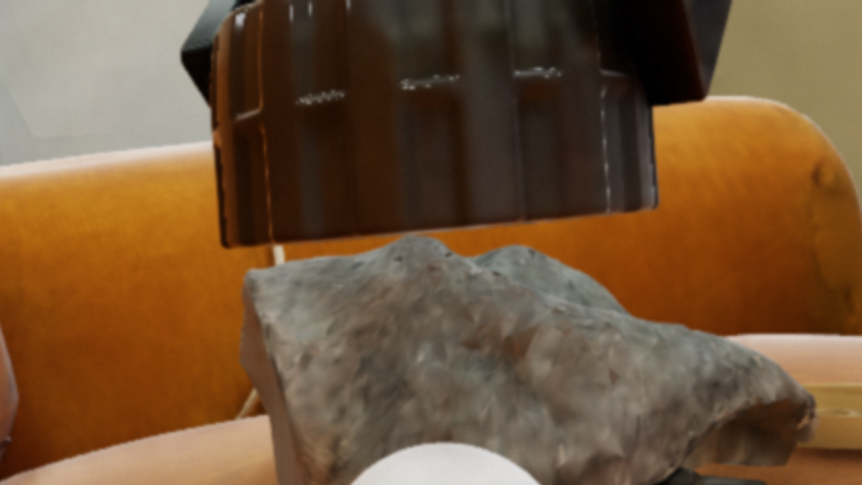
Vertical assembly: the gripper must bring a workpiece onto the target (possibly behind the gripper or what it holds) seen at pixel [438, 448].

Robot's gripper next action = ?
Shift the workpiece 1.2 mm left and 2.3 mm closer to the camera. Then push it straight on.
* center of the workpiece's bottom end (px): (431, 232)
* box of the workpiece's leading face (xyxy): [220, 212, 657, 251]
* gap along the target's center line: 31.4 mm
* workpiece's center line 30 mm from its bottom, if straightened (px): (417, 21)
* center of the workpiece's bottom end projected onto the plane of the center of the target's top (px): (446, 444)
